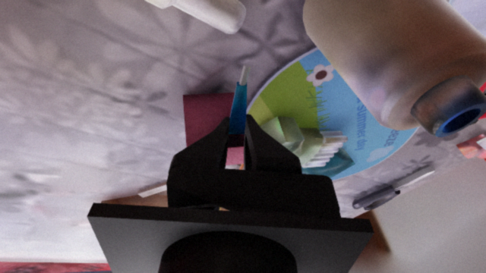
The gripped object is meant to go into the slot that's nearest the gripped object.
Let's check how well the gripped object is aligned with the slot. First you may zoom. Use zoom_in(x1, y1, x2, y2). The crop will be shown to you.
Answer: zoom_in(190, 50, 290, 150)
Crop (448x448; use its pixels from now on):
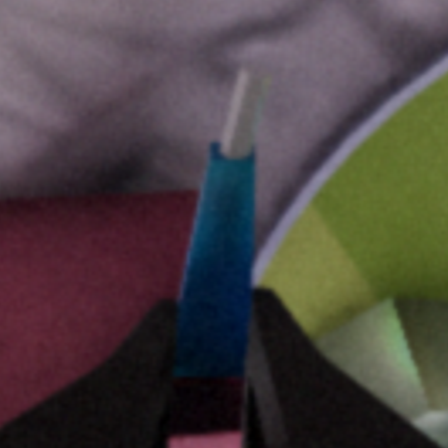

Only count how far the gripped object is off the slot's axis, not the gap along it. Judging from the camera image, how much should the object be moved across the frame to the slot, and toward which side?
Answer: 2.8 mm toward the left

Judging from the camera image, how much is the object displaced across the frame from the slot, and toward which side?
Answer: 2.8 mm toward the right

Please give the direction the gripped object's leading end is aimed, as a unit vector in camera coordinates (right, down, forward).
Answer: [-0.12, 0.77, 0.63]

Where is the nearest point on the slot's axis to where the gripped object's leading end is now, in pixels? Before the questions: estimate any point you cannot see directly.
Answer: (190, 367)

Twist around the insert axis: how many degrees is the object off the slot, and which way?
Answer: 12°, clockwise

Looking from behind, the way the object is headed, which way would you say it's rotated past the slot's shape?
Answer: Clockwise.

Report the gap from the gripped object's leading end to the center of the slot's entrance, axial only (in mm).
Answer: 0.8 mm

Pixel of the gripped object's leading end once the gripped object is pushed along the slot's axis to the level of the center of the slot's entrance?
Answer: (207, 374)

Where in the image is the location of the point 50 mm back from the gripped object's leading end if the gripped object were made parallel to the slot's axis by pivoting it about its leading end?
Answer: (241, 132)

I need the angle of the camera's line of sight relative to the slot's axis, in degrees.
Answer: 39°

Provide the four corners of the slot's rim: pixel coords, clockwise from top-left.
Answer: (143, 359), (231, 353), (237, 382), (148, 388)

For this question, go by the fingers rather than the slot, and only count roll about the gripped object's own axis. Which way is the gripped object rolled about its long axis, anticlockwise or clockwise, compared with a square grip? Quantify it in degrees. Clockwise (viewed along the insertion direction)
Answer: Anticlockwise, 1°

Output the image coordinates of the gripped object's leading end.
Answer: (207, 370)

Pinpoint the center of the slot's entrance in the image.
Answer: (190, 370)

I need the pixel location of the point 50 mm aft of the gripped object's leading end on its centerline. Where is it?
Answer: (244, 85)

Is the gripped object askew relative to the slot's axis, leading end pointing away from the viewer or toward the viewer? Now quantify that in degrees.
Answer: Toward, 13°

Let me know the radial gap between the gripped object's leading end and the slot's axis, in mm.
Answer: 2.8 mm
